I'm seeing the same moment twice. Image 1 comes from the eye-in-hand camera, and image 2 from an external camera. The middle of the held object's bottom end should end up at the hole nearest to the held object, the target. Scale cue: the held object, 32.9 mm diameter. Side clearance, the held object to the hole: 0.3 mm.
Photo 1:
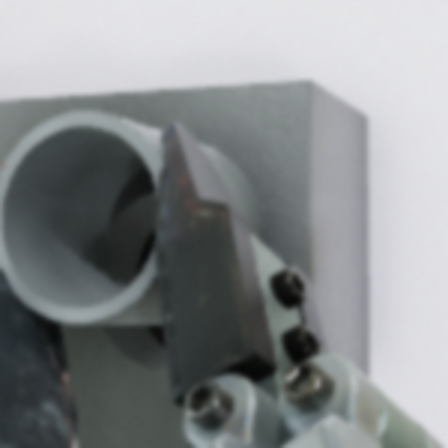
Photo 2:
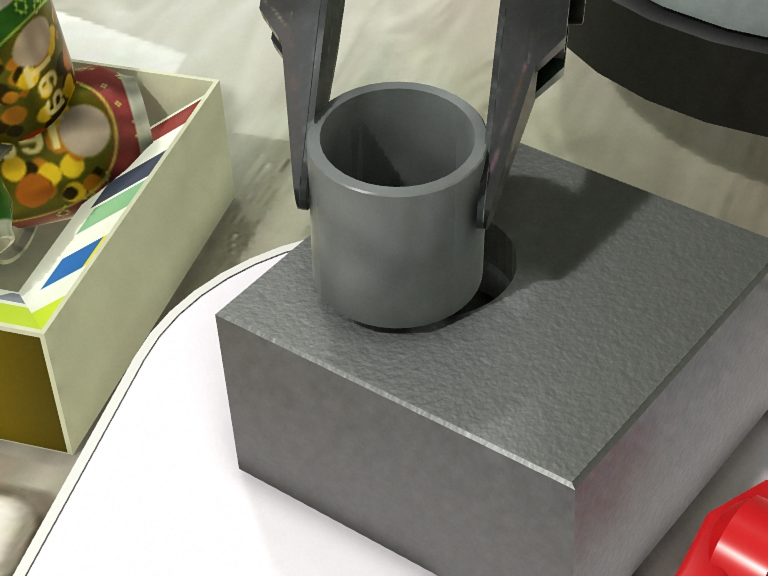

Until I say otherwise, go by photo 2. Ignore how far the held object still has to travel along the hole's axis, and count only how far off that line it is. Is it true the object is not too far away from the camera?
Yes

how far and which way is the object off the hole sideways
6.8 mm left

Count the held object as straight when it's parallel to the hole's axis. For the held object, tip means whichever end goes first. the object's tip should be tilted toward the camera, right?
yes

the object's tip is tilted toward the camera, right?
no

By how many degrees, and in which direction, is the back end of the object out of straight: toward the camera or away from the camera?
4°, toward the camera

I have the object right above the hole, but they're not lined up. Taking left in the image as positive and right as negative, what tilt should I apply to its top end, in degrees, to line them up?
3°

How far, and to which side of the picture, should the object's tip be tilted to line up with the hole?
3° to the right
